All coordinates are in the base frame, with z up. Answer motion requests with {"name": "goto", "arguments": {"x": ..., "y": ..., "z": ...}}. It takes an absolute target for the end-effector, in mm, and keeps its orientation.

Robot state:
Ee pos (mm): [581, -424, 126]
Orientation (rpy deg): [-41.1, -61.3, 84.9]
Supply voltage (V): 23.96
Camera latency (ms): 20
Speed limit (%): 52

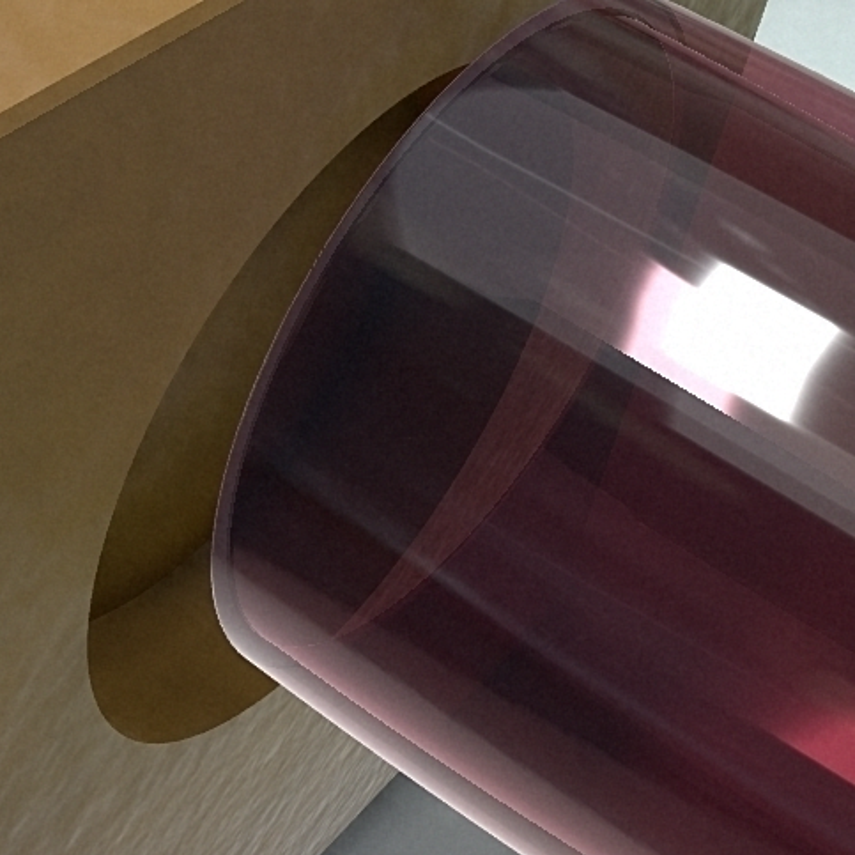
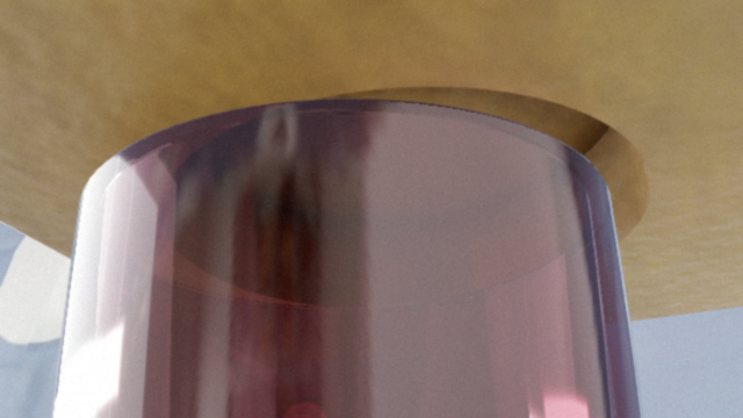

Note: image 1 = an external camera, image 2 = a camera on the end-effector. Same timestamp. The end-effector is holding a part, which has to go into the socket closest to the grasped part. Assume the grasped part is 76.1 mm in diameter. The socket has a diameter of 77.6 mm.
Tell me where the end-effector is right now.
[581, -424, 126]
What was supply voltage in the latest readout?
23.96 V
